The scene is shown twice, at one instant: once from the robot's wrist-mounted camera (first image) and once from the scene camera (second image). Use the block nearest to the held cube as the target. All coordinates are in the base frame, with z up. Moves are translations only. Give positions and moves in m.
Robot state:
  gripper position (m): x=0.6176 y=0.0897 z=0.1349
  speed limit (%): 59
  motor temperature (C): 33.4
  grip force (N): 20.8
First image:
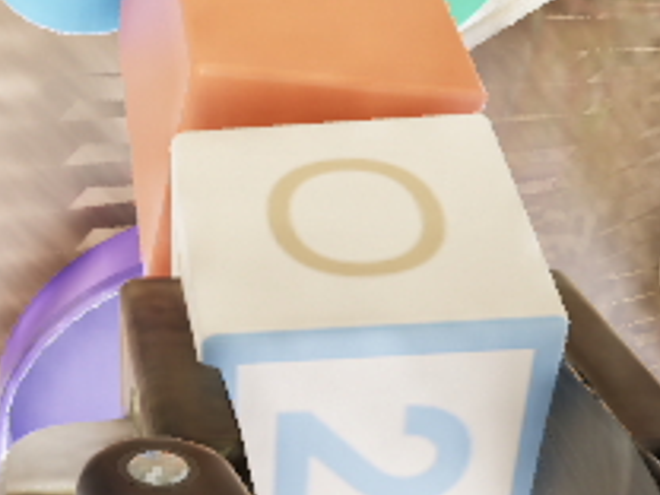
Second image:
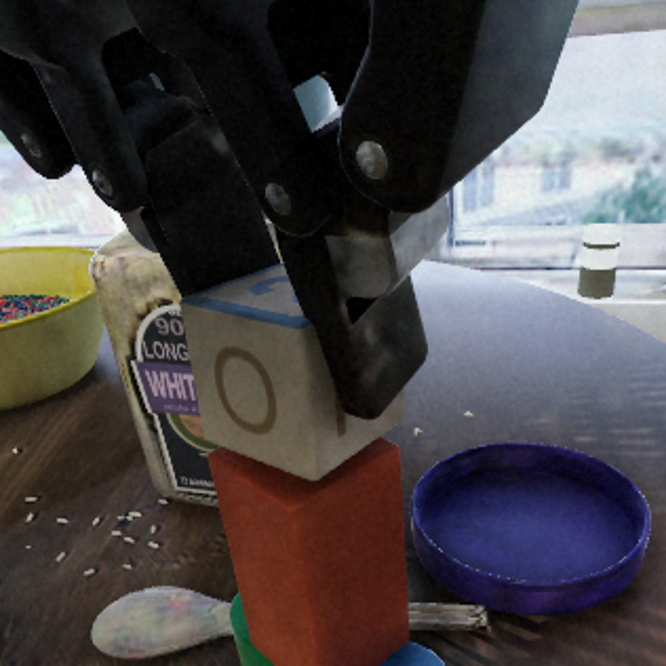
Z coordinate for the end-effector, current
0.1349 m
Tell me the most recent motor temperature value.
33.4 C
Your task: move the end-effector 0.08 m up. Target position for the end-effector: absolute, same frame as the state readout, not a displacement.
x=0.6176 y=0.0897 z=0.2149
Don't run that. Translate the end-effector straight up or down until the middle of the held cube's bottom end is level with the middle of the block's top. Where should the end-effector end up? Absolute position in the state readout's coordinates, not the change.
x=0.6176 y=0.0897 z=0.1325
